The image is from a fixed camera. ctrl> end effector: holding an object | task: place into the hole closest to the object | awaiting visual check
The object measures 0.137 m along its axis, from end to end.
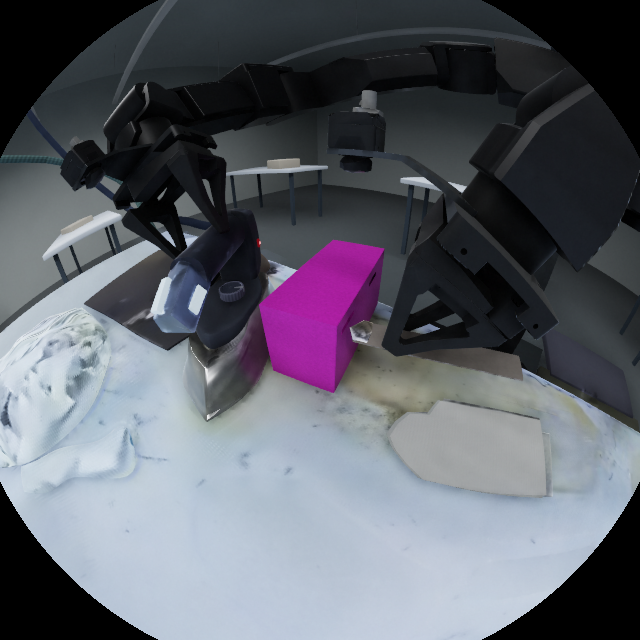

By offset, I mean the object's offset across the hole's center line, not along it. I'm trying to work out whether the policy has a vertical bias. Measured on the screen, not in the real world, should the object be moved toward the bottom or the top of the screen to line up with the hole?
Top
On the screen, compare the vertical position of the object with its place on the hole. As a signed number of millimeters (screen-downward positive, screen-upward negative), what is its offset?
+4.7 mm
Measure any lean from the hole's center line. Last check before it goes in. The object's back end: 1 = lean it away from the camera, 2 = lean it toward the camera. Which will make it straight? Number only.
1
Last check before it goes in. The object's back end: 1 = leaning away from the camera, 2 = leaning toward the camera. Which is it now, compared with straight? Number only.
2
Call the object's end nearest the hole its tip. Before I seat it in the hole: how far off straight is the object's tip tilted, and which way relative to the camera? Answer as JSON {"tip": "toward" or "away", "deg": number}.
{"tip": "away", "deg": 3}
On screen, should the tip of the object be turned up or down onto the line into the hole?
up
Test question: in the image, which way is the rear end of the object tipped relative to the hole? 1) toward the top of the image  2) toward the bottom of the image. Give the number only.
1
